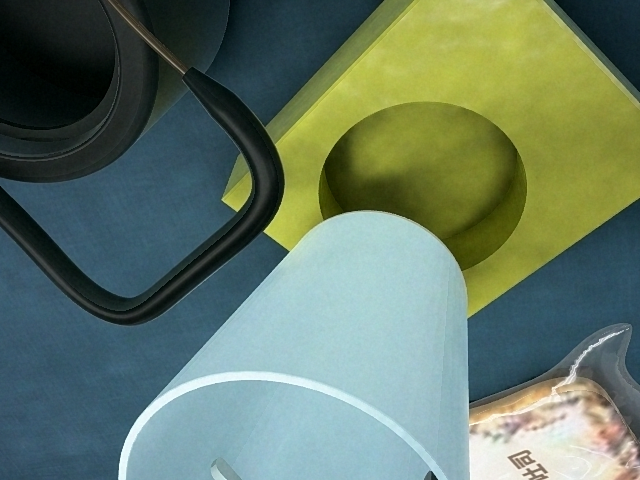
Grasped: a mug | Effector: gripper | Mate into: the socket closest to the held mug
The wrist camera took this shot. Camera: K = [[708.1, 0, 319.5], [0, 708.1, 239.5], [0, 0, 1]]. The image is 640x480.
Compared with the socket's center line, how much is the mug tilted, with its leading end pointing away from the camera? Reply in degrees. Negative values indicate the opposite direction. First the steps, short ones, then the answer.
Leading end at (373, 296)
50 mm back along its center line: (341, 379)
If it were straight, that would be at (369, 408)
The difference has a component of 25.0 px closer to the camera
At about 2.5 px/mm, that's 25.0 / 2.5 = 10.0 mm
Its rear end leans asin(10.0 / 50) = 12° that way, so its leading end points farther from the camera
=> 12
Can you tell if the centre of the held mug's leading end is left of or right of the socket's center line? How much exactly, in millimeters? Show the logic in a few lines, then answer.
Leading end at (373, 296), socket at (420, 197)
Gap along the axis ≈ 11.4 mm
Pushed straight in, it lands at (374, 275)
Its miss has a component of 46.9 px left
Scale that way ≈ 2.97 px/mm
Offset = 46.9 / 2.97 = 15.8 mm
=> left, 15.8 mm
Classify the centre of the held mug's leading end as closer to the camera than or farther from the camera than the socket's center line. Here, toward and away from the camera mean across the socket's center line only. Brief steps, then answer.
Leading end at (373, 296), socket at (420, 197)
Gap along the axis ≈ 11.4 mm
Pushed straight in, it lands at (374, 275)
Its miss has a component of 77.7 px farther from the camera
Scale that way ≈ 2.43 px/mm
Offset = 77.7 / 2.43 = 32.0 mm
=> farther
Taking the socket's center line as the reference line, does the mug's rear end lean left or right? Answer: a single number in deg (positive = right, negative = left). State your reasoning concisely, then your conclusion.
Leading end at (373, 296)
50 mm back along its center line: (341, 379)
If it were straight, that would be at (369, 408)
The difference has a component of 26.7 px left
At about 3.58 px/mm, that's 26.7 / 3.58 = 7.5 mm
Its rear end leans asin(7.5 / 50) = 9° that way, so its leading end points right
=> -9
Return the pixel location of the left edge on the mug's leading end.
(285, 289)
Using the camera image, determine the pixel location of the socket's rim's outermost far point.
(419, 278)
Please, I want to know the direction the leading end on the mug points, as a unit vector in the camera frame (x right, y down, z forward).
[0.24, -0.39, 0.89]
